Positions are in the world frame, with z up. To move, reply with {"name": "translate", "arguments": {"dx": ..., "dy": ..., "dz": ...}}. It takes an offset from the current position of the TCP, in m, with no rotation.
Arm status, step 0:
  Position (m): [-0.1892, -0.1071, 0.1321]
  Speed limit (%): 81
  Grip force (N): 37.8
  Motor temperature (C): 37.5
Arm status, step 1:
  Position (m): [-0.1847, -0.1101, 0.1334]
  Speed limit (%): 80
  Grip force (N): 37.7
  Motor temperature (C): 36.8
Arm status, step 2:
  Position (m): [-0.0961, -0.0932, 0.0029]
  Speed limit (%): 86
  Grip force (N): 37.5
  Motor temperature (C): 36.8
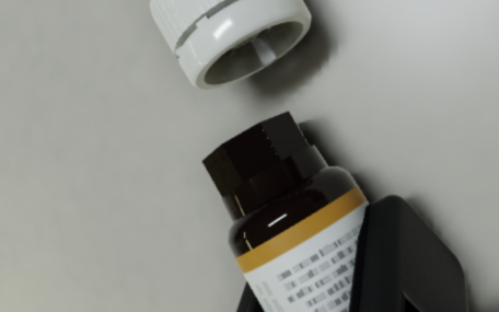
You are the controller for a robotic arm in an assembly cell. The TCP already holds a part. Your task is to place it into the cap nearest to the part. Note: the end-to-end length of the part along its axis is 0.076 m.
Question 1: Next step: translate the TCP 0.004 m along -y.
{"name": "translate", "arguments": {"dx": 0.0000, "dy": -0.0040, "dz": 0.0000}}
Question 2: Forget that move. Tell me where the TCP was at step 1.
[-0.1847, -0.1101, 0.1334]
